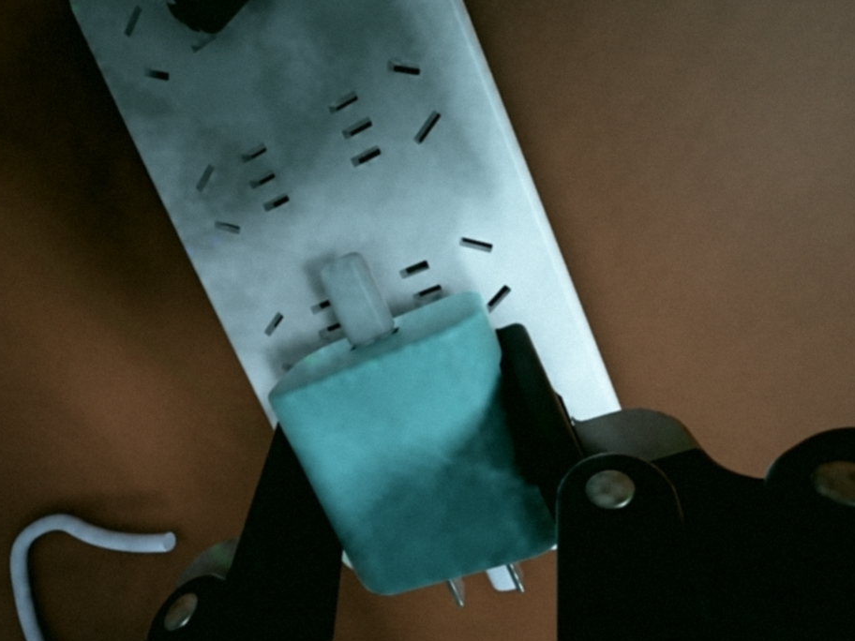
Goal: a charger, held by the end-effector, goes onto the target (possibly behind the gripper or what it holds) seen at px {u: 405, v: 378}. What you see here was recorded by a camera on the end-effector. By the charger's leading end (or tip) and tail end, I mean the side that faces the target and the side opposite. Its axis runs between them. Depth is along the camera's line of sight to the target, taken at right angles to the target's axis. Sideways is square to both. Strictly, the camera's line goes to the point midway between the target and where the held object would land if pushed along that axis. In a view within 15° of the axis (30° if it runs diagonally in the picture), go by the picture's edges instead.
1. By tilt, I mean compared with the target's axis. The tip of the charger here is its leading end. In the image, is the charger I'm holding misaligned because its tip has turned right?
No
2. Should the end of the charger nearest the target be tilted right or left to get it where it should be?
right
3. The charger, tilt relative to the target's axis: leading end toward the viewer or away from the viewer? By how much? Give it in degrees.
away, 5 deg
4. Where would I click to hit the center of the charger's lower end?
(425, 405)
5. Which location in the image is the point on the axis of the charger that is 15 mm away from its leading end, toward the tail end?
(419, 437)
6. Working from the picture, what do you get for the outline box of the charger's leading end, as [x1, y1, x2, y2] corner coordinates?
[317, 289, 536, 508]
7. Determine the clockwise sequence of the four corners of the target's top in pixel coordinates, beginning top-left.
(175, 241), (486, 75), (666, 533), (350, 586)
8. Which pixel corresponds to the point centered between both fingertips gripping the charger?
(412, 398)
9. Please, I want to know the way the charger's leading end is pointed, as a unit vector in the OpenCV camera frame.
[0.16, -0.22, 0.96]
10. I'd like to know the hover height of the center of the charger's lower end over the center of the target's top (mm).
11.9 mm
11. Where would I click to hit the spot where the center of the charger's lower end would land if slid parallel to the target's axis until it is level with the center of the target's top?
(434, 384)
